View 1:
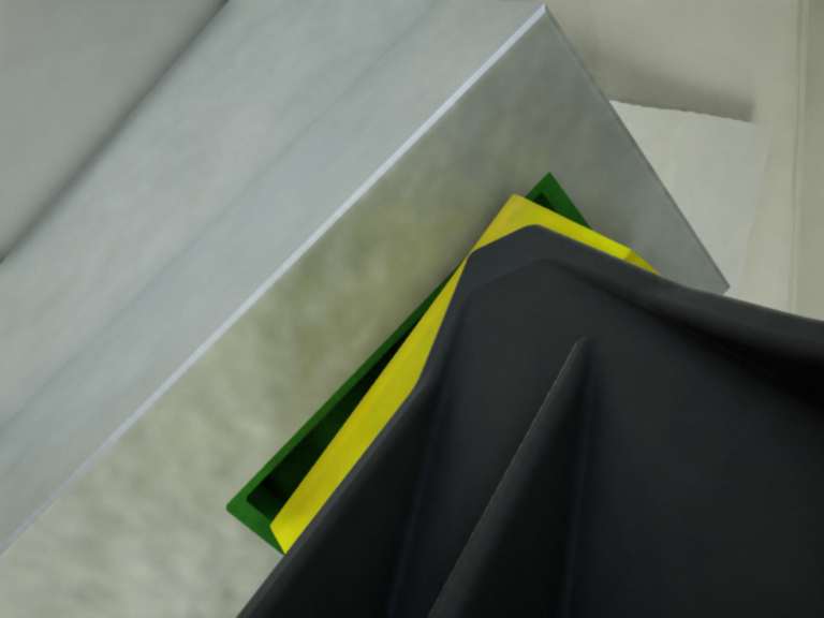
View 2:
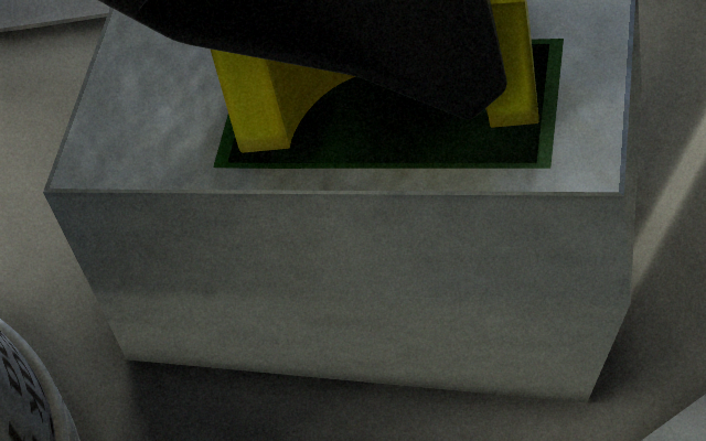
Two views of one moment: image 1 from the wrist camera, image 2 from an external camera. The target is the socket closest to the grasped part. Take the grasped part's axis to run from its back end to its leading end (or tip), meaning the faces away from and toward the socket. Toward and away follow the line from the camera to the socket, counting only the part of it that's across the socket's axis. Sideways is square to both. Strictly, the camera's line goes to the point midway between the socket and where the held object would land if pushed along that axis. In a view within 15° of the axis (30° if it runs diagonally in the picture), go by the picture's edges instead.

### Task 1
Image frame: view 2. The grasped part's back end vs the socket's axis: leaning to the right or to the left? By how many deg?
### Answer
Right, 1.1°
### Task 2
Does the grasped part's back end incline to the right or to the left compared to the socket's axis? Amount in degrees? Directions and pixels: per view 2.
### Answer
Right, 1.1°
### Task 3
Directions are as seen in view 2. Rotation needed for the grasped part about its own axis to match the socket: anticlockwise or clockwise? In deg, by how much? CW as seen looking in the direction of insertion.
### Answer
Clockwise, 8.5°
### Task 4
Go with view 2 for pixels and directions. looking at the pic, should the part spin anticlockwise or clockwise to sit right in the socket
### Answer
clockwise
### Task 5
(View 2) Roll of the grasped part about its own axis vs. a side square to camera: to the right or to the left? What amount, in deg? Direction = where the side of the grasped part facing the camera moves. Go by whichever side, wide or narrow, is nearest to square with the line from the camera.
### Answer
Left, 7.4°
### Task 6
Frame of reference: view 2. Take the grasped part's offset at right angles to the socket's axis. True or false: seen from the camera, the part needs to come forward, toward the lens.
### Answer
True
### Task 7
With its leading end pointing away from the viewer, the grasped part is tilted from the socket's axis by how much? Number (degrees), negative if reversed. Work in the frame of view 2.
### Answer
-1.0
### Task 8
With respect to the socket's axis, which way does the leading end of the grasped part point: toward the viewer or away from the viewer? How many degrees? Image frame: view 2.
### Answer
Toward, 1.0°
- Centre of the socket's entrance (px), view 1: (458, 407)
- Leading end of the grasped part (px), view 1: (457, 408)
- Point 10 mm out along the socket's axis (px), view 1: (488, 433)
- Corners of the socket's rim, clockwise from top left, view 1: (541, 191), (645, 330), (380, 609), (241, 497)
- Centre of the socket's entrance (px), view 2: (390, 102)
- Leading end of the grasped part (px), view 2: (388, 87)
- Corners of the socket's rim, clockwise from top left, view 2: (258, 48), (549, 43), (536, 163), (227, 162)
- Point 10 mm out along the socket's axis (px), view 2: (382, 69)
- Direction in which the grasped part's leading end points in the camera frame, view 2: [0.16, 0.65, 0.74]
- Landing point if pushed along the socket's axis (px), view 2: (389, 95)
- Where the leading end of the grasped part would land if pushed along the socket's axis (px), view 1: (449, 401)
